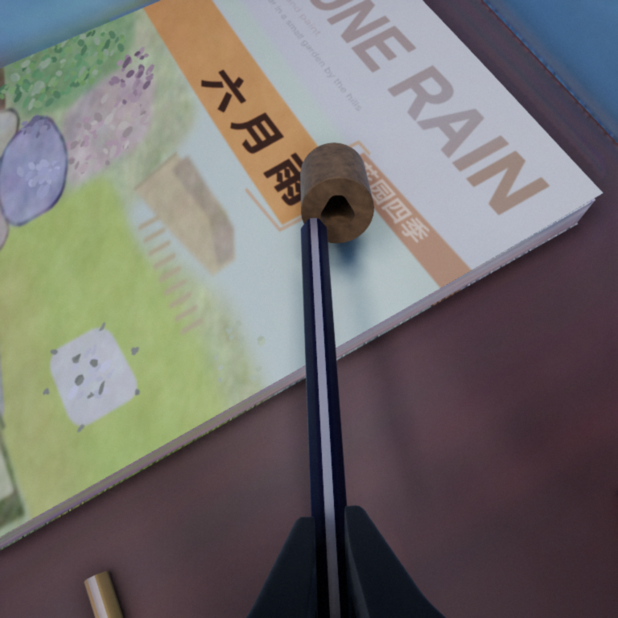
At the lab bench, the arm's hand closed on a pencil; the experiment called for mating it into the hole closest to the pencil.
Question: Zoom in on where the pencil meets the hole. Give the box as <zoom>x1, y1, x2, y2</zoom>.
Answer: <zoom>210, 130, 400, 320</zoom>
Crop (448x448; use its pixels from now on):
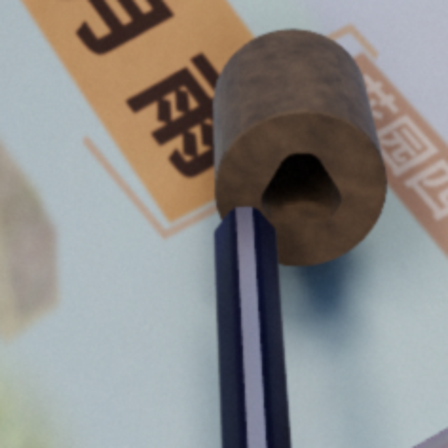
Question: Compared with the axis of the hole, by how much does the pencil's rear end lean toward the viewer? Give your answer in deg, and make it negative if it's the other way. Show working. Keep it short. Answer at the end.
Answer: If it were straight, the pencil would be seen about 28° from end-on
It's seen about 47° from end-on
Its rear end leans 47 - 28 = 19° away from the viewer, so its leading end points toward the viewer
So: -19
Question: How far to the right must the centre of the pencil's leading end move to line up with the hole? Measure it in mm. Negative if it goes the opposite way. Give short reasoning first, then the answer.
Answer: Leading end at (244, 229), hole at (301, 192)
Gap along the axis ≈ 8.3 mm
Pushed straight in, it lands at (243, 196)
Its miss has a component of 58.1 px to the left
Scale that way ≈ 8.39 px/mm
Offset = 58.1 / 8.39 = 6.9 mm
So: 6.9
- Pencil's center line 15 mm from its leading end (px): (250, 331)
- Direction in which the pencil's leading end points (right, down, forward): [-0.04, -0.82, 0.57]
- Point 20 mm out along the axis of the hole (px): (311, 277)
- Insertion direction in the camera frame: [-0.02, -0.59, 0.81]
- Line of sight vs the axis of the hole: 27 deg
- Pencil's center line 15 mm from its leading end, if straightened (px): (248, 296)
